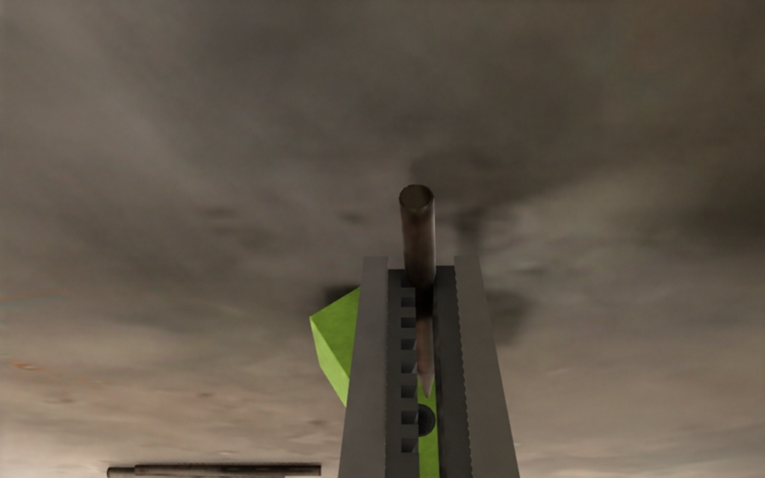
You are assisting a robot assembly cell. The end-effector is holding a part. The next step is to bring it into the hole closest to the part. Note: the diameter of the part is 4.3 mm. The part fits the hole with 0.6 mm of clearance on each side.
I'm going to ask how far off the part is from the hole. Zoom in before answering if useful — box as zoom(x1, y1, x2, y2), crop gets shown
zoom(330, 308, 500, 478)
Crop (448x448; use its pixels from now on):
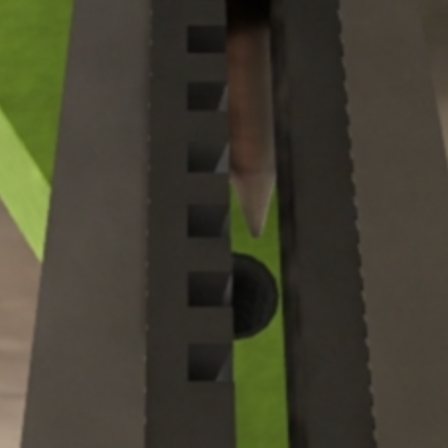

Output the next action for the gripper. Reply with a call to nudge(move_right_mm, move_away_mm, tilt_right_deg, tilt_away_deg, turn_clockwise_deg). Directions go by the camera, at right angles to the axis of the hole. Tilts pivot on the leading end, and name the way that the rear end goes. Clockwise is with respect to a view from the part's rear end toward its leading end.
nudge(-0.8, -3.8, 5, -5, 0)

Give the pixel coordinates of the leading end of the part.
[256, 233]

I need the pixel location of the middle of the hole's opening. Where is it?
[234, 295]

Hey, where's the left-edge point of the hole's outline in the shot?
[196, 288]

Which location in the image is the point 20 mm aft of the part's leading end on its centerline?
[249, 115]

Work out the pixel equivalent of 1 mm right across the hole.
13.7

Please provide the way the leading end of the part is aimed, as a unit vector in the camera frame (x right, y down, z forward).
[0.07, 0.54, 0.84]

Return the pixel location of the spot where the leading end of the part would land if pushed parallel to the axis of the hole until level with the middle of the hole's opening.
[253, 248]

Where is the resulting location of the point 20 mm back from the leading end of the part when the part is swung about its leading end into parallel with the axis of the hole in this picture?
[270, 144]
